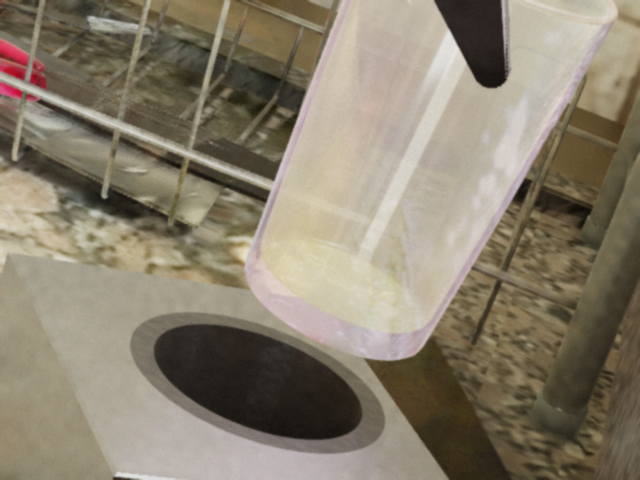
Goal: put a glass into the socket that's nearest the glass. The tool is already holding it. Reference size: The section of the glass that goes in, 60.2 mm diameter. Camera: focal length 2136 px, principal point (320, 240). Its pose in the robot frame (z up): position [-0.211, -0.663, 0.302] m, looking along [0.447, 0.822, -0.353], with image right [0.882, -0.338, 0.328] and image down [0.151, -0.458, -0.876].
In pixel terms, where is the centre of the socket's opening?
(258, 379)

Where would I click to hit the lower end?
(331, 308)

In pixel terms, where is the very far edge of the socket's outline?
(275, 339)

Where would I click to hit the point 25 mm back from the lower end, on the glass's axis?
(368, 233)

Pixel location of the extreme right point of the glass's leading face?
(420, 349)

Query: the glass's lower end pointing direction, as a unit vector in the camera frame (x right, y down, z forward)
[-0.40, 0.85, 0.36]

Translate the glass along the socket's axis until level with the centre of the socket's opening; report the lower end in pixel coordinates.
(302, 384)

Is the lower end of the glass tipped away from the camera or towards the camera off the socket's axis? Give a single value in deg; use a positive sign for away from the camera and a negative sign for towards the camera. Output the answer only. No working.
0

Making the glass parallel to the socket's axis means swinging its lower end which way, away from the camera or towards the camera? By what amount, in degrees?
0 degrees

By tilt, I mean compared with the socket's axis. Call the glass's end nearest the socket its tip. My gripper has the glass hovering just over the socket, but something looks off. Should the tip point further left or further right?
Further right.

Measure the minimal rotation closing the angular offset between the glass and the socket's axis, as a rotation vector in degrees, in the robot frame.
[-2, -4, 0]

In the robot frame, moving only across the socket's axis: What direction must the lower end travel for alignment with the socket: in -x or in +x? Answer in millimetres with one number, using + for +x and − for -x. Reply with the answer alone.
-14.2

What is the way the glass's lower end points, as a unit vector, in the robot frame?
[-0.06, 0.04, -1.00]

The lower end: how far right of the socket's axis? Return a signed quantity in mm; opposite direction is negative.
12.2

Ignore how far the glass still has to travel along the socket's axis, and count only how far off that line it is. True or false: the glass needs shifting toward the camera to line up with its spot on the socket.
True
